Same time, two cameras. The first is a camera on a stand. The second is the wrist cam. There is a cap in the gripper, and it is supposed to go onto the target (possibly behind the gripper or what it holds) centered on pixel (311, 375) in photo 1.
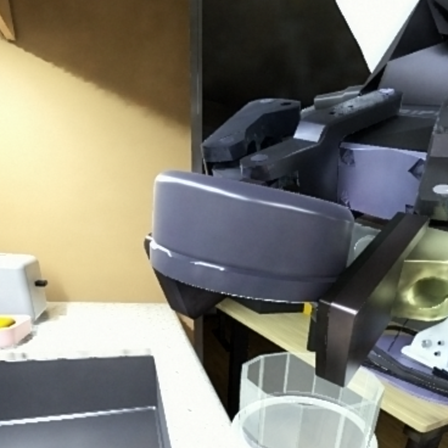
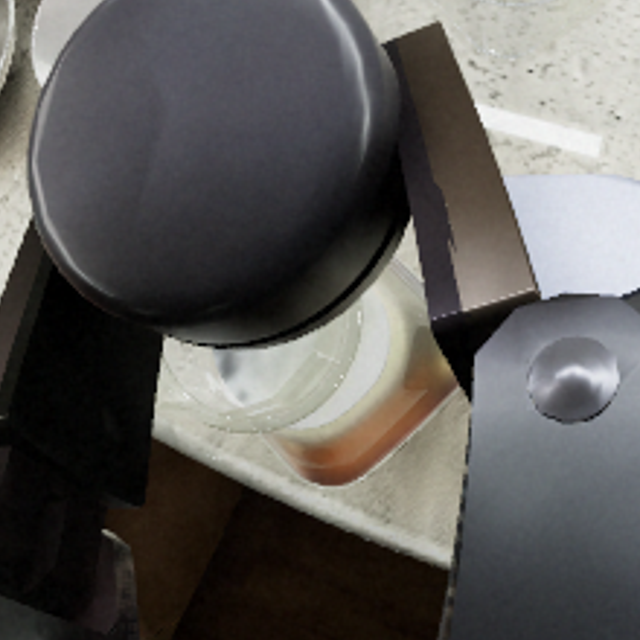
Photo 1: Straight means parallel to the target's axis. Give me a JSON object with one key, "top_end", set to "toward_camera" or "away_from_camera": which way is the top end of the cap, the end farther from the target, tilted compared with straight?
{"top_end": "toward_camera"}
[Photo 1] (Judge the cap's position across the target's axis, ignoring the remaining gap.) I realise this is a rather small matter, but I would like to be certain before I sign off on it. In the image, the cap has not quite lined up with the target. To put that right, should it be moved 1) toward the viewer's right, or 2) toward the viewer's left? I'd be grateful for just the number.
1
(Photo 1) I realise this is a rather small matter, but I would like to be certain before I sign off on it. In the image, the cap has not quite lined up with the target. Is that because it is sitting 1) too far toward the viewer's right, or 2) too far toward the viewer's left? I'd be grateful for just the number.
2
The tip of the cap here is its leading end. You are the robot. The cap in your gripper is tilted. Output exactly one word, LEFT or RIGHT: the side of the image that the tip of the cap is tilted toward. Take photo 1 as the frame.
LEFT
